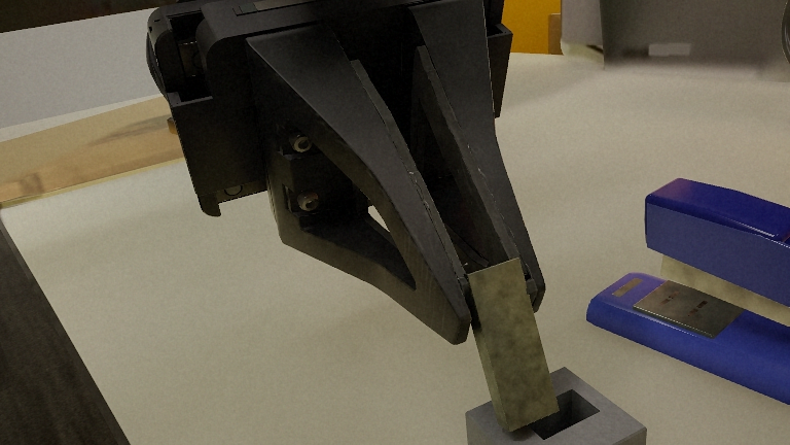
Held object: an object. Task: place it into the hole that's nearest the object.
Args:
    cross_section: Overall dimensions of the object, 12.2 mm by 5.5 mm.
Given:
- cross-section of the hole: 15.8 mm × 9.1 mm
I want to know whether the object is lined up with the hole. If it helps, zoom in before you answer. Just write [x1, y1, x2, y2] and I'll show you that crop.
[400, 165, 680, 445]
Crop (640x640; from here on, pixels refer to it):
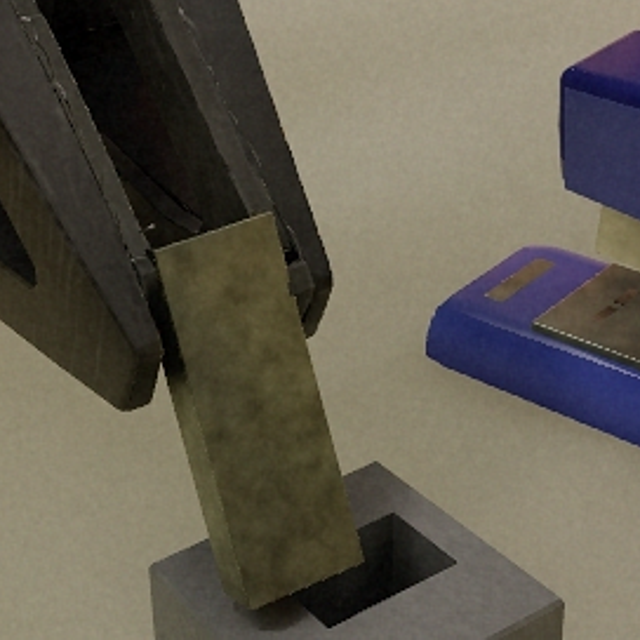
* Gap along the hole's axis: 3.2 mm
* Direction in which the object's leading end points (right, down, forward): [0.27, 0.96, 0.07]
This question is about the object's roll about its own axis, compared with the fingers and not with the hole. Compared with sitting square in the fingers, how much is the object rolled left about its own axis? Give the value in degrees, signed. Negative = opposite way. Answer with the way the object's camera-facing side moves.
+1
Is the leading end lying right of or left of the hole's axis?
Left
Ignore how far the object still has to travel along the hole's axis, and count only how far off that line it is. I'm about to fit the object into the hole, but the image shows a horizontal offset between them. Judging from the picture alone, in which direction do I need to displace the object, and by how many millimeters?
Right, 6.3 mm.
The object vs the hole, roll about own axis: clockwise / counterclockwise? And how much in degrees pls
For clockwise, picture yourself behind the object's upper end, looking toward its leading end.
Clockwise, 6°
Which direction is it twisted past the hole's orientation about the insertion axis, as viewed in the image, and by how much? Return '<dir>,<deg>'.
clockwise,6
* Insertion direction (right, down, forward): [0.11, 0.91, 0.40]
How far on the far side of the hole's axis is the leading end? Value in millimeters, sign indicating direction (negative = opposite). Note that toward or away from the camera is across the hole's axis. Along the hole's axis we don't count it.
-5.5
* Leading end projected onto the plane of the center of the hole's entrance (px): (295, 603)
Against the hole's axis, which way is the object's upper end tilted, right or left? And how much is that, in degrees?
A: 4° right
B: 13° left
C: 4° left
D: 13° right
B
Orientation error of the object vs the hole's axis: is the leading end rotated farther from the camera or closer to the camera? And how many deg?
Closer, 17°
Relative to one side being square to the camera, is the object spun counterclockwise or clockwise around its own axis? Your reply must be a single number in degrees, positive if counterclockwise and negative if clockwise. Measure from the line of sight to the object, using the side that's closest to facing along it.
+24
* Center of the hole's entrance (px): (362, 567)
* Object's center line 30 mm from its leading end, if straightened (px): (285, 299)
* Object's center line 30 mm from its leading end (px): (211, 270)
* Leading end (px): (294, 577)
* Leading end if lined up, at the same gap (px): (362, 541)
